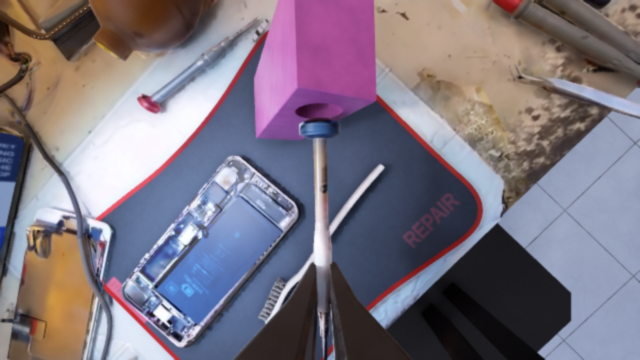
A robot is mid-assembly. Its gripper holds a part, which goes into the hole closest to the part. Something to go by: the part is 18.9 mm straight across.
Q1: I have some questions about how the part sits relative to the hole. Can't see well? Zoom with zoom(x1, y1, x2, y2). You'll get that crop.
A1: zoom(220, 90, 460, 330)
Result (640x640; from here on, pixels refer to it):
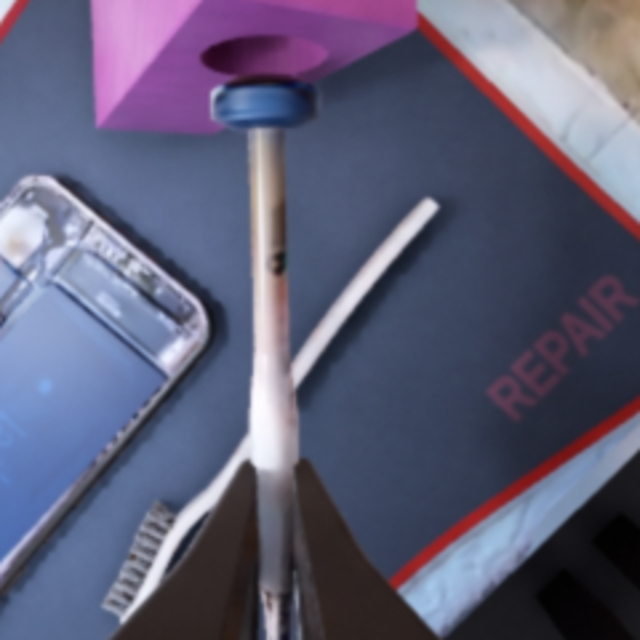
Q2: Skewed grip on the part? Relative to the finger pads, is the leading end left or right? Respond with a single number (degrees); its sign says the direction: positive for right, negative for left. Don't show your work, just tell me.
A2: 0
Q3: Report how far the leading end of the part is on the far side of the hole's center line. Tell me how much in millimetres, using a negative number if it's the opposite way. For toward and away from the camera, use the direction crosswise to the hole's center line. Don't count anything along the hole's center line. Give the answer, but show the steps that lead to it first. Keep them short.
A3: Leading end at (265, 80), hole at (263, 58)
Gap along the axis ≈ 4.7 mm
Pushed straight in, it lands at (264, 52)
Its miss has a component of 6.0 px to the near side
Scale that way ≈ 1.91 px/mm
Offset = 6.0 / 1.91 = 3.1 mm
Answer: -3.1
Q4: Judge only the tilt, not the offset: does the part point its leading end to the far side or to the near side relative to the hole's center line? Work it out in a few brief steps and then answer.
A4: Leading end at (265, 80)
50 mm back along its center line: (270, 362)
If it were straight, that would be at (274, 370)
The difference has a component of 6.6 px to the far side
At about 1.43 px/mm, that's 6.6 / 1.43 = 4.6 mm
Its rear end leans asin(4.6 / 50) = 5° that way, so its leading end points to the near side
Answer: Near side
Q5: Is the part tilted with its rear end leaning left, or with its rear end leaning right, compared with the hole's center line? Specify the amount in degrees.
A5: Left, 1°
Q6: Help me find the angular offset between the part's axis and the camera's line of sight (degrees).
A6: 79°
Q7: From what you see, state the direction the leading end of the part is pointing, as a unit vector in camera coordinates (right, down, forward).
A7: [-0.02, -0.99, -0.11]
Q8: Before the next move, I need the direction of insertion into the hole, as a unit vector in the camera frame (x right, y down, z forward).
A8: [-0.03, -1.00, -0.02]
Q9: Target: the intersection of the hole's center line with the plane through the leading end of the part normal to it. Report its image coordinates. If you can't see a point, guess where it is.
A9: (264, 85)
